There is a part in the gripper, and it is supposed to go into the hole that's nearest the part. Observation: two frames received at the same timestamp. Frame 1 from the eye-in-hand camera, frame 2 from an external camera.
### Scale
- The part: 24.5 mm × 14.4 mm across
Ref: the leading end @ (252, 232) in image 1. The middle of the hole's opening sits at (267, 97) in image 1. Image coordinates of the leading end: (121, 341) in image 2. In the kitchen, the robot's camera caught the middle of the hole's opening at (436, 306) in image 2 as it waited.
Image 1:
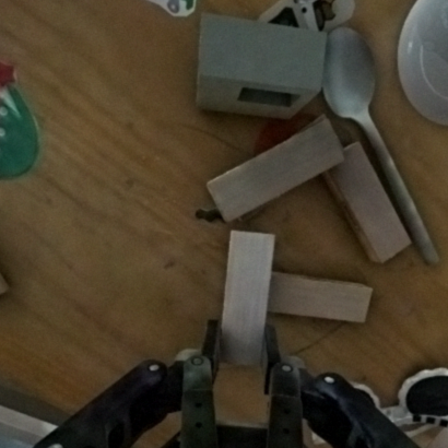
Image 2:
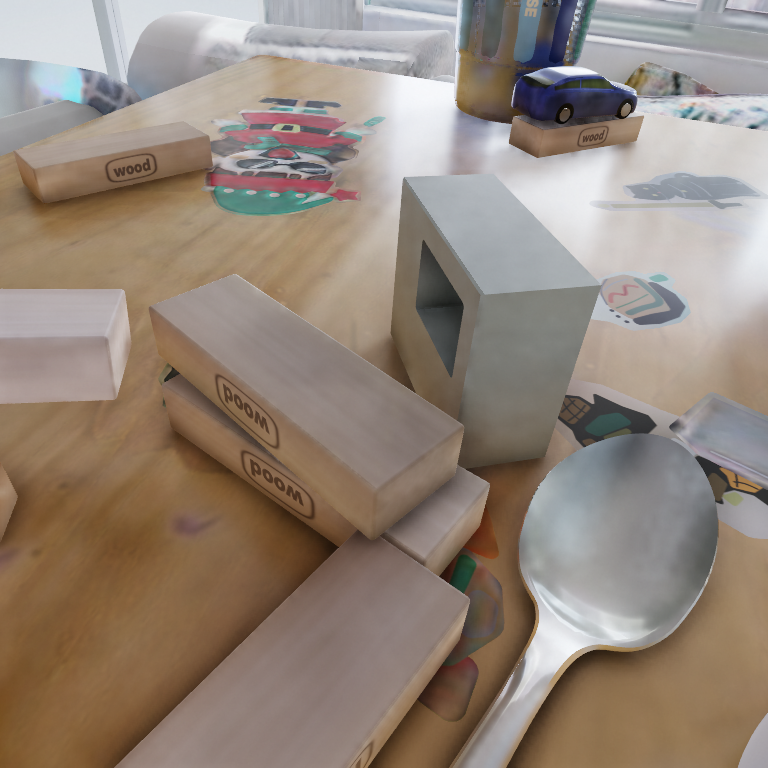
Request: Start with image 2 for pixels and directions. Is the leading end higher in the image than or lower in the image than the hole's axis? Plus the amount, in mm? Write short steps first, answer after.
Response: Leading end at (121, 341), hole at (436, 306)
Gap along the axis ≈ 69.7 mm
Pushed straight in, it lands at (433, 314)
Its miss has a component of 7.6 px down in the image
Scale that way ≈ 4.28 px/mm
Offset = 7.6 / 4.28 = 1.8 mm
=> 1.8 mm lower
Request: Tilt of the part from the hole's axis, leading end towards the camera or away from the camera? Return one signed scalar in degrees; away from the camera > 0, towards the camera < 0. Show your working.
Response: If it were straight, the part would be seen about 100° from end-on
It's seen about 100° from end-on
Its back end leans 100 - 100 = 0°
=> 0
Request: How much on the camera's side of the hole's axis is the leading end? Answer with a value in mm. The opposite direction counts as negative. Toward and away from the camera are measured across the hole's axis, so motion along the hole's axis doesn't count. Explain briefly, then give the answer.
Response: Image 2: leading end at (121, 341), hole at (436, 306)
Image 1: leading end at (252, 232), hole at (267, 97)
Let g be the gap along the axis, d the offset away from image 2's camera, and s the offset downward in image 2
s ≈ 1.8 mm
In image 2 it looks 67.1 mm out along the axis: 0.95 g + 0.31 d = 67.1
In image 1 it looks -2.0 mm across the axis (right is positive): -0.92 d + 0.38 s = -2.0
Solving: g = 69.7 mm, d = 2.9 mm
=> -2.9
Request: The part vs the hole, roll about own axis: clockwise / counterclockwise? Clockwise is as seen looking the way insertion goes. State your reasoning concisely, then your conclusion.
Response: Across its leading end, its midline runs from (116, 310) to (125, 371)
Matched to the hole, that would run from (116, 313) to (126, 368)
So it's rolled about 9° counterclockwise
=> counterclockwise
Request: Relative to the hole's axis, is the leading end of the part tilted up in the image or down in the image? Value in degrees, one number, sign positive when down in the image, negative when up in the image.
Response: 4
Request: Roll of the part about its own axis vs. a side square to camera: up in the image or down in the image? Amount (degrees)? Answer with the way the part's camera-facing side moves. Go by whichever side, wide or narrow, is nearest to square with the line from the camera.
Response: 27° down
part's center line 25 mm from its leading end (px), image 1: (248, 276)
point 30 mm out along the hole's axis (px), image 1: (262, 158)
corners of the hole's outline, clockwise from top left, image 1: (242, 87), (301, 94), (289, 107), (236, 100)
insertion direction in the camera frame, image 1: [0.07, -0.98, -0.19]
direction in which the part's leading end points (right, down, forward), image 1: [0.10, -0.99, -0.12]
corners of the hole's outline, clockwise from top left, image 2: (422, 238), (464, 304), (451, 379), (415, 307)
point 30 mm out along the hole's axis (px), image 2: (308, 317)
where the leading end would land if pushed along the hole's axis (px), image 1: (263, 99)
